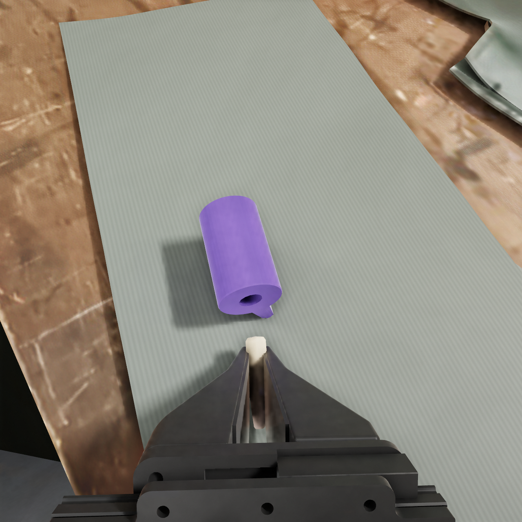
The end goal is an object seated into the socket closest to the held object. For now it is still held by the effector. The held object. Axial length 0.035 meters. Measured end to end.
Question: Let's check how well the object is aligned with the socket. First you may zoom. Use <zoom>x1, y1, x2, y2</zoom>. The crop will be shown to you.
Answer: <zoom>150, 260, 310, 420</zoom>
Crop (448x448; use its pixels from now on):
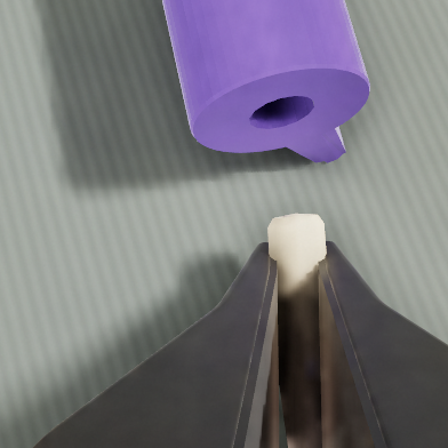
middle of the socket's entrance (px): (282, 112)
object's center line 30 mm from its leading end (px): (309, 431)
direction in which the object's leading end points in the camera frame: [-0.07, -0.97, 0.22]
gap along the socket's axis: 13.2 mm
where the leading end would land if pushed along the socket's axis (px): (274, 131)
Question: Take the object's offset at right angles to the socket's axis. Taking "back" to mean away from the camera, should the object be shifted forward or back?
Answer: forward
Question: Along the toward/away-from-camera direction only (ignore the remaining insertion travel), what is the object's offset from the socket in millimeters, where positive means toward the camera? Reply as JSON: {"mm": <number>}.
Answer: {"mm": -5.9}
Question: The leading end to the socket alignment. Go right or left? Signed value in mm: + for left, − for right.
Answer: -1.8
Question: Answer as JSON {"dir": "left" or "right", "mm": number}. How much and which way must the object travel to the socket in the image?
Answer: {"dir": "right", "mm": 1.8}
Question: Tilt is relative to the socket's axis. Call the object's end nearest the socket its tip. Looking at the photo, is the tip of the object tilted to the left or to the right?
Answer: To the right.
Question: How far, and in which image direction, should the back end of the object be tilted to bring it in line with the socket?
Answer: 11° to the right
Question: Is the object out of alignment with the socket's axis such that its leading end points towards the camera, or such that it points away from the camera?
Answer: towards
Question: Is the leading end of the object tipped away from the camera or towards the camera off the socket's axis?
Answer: towards
